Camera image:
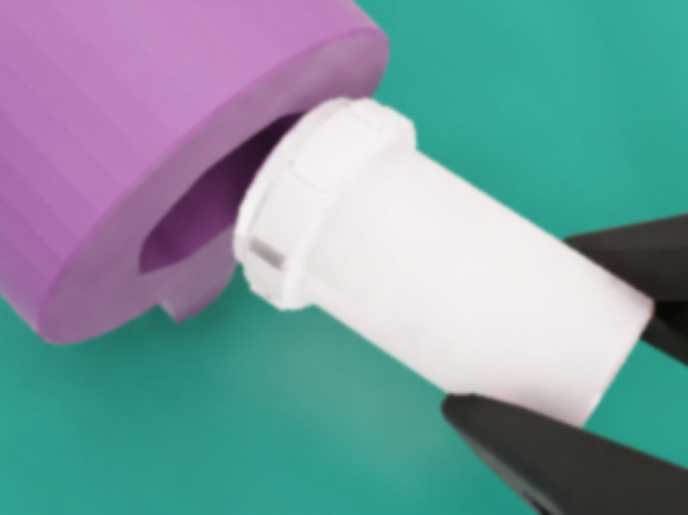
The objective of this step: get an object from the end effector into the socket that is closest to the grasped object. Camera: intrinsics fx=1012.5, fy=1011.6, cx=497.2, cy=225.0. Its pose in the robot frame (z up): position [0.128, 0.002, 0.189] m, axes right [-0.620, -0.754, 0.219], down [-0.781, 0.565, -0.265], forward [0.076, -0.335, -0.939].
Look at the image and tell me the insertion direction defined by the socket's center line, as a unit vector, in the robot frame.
[0.99, 0.11, 0.00]
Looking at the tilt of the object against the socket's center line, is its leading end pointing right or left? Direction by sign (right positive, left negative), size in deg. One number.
-12
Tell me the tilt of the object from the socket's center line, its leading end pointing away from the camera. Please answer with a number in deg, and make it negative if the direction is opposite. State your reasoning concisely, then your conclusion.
If it were straight, the object would be seen about 78° from end-on
It's seen about 71° from end-on
Its back end leans 78 - 71 = 7° towards the camera, so its leading end points away from the camera
So: 7
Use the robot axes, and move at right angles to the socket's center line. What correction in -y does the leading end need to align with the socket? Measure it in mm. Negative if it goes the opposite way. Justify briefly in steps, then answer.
Move right ≈ -7.2 mm, along [0.10, -0.97, 0.21]
Move away from the camera ≈ -1.5 mm, along [0.02, -0.21, -0.98]
y: -7.2 × -0.97 + -1.5 × -0.21 = 7.3 mm
So: -7.3
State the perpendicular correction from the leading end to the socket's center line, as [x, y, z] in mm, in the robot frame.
[-0.8, 7.4, 0.0]
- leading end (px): (293, 179)
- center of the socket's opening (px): (231, 192)
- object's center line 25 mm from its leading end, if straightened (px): (420, 310)
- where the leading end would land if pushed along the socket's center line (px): (272, 157)
